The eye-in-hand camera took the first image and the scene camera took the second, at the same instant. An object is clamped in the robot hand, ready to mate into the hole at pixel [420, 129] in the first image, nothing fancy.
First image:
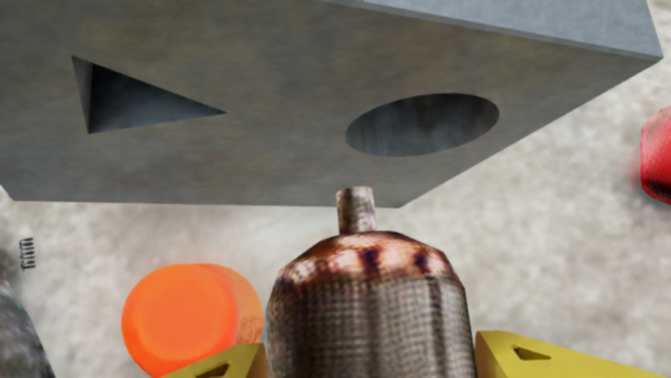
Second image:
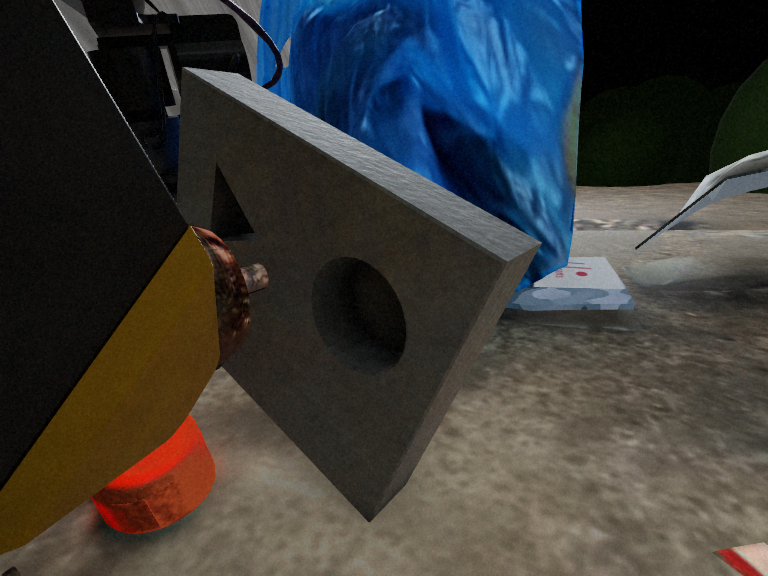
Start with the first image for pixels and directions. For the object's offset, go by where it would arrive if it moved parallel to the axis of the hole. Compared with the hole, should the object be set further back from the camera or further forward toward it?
Further back
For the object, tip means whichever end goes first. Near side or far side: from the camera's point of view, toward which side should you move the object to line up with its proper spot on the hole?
Far side
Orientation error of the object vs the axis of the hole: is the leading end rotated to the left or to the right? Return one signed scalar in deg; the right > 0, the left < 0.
1
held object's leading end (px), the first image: [354, 191]
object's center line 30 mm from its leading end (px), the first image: [368, 360]
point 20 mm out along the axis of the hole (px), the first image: [433, 216]
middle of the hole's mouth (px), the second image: [354, 317]
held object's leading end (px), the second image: [260, 276]
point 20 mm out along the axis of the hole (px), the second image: [298, 344]
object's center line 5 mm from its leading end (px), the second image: [242, 281]
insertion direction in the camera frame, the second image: [0.62, -0.27, 0.74]
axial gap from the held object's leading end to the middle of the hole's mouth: 16.8 mm
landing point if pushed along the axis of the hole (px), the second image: [309, 261]
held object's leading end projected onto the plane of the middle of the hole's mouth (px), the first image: [346, 110]
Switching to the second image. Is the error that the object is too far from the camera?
Yes
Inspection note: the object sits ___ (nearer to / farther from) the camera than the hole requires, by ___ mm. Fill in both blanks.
Farther from, 9.2 mm
